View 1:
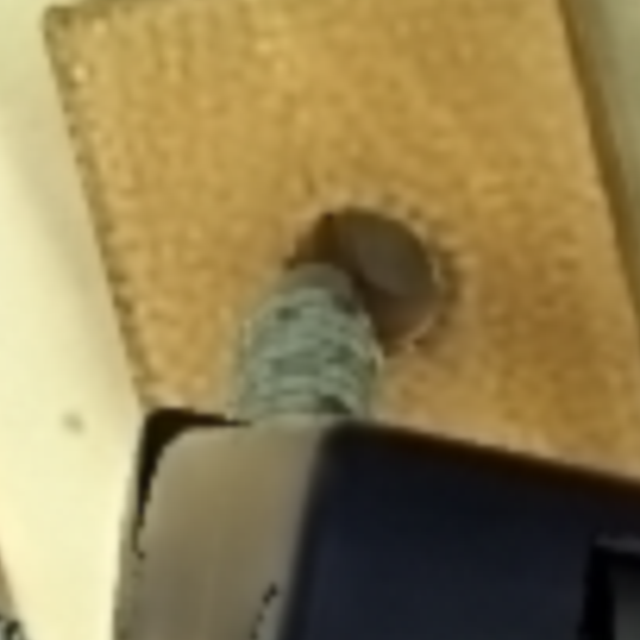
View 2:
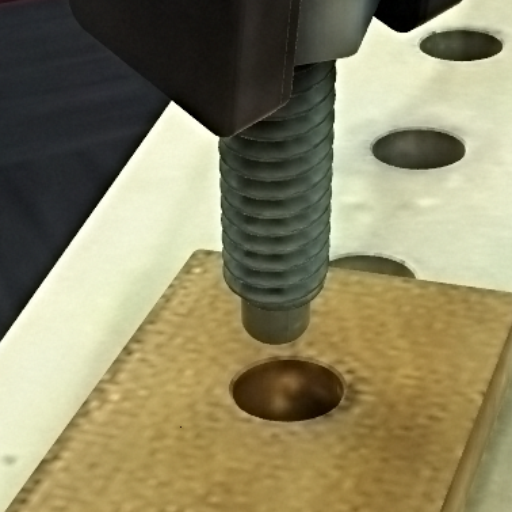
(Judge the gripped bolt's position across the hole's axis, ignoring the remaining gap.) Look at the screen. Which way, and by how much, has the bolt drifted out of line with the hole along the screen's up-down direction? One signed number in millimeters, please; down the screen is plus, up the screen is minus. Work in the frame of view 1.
-0.8 mm

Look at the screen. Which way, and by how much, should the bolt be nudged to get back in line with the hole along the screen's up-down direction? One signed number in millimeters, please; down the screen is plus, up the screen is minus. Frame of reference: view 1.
+0.8 mm

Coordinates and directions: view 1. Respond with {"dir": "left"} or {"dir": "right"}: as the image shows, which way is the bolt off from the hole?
{"dir": "left"}

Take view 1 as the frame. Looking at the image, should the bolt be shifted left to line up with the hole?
No

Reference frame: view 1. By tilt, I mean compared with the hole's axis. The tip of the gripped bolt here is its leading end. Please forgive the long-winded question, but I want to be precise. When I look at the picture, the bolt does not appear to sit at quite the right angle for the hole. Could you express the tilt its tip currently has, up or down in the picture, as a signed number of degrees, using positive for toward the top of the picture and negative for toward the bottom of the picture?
+13°

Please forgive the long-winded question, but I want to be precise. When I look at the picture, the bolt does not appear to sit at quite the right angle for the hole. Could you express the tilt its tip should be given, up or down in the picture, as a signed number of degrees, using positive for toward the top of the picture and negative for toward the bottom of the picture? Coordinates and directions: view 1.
-13°

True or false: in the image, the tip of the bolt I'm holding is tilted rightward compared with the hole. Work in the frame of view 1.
False

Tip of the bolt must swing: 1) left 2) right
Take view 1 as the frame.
2
